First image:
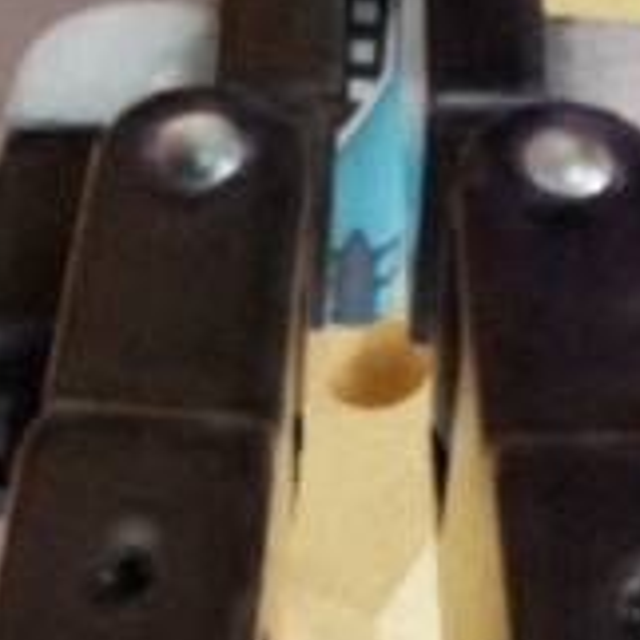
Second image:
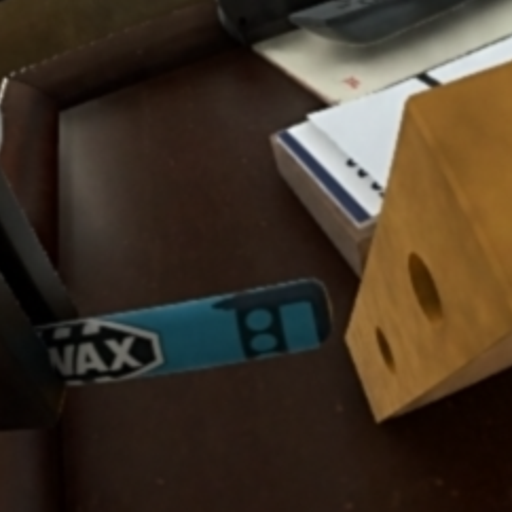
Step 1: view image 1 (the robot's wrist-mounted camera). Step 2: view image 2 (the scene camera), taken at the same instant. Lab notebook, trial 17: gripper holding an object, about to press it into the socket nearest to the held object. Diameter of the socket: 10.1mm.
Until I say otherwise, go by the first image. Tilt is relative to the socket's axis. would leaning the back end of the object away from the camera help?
yes
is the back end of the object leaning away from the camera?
no
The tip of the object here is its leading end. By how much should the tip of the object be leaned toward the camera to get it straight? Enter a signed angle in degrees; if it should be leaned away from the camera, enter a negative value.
3°
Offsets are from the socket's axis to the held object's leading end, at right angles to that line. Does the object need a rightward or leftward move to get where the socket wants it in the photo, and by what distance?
Rightward, 1.0 mm
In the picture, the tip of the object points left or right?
left
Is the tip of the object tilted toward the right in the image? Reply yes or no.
no
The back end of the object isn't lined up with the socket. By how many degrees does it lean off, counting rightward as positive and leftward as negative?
+10°
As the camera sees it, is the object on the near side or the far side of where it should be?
the near side
